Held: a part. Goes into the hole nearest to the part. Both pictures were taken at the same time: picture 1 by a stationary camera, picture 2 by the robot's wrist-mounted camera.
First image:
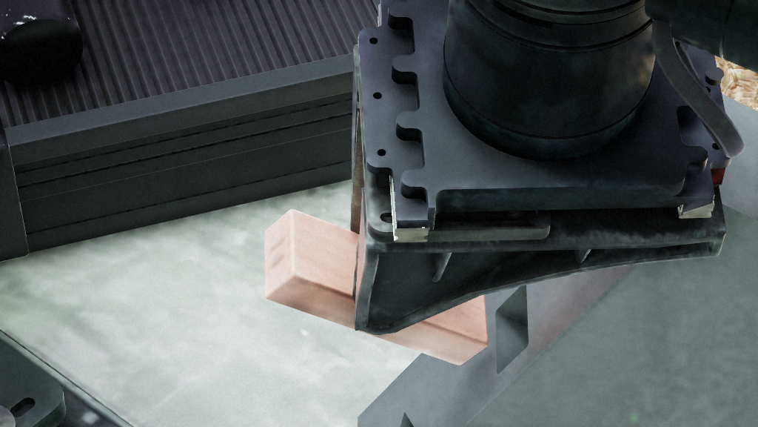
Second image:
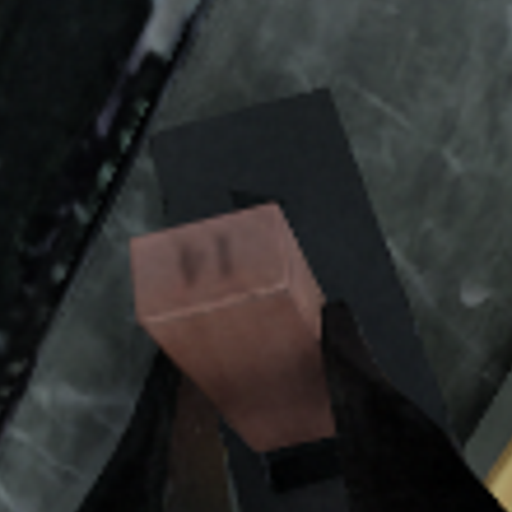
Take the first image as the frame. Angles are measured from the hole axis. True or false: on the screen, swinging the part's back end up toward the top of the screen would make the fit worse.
False
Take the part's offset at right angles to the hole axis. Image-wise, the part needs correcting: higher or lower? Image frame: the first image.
Higher
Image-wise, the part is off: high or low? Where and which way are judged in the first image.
Low
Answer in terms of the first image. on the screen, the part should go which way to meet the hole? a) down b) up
b
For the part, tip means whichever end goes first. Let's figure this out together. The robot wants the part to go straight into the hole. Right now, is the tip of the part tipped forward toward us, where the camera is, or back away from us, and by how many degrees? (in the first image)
Back away from us, 8 degrees.
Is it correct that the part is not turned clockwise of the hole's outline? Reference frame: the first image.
No
